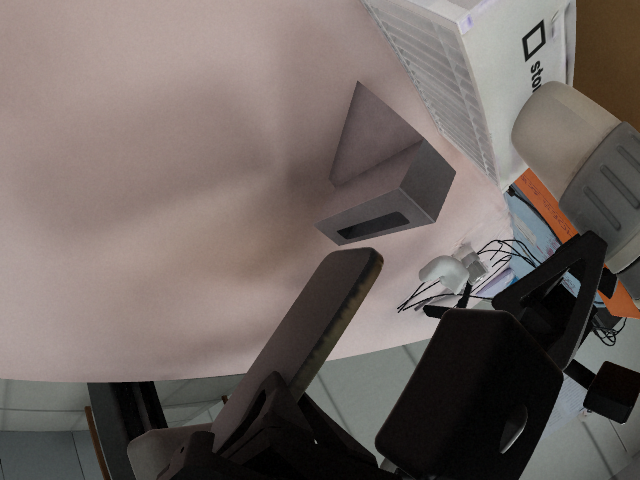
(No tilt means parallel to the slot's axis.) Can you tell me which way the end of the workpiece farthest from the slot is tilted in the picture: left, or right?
Left
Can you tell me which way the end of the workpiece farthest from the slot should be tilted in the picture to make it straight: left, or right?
Right
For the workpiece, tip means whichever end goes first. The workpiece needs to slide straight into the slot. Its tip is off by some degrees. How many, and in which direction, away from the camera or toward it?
5 degrees, toward the camera.
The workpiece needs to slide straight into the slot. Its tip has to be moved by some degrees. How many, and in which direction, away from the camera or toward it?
5 degrees, away from the camera.
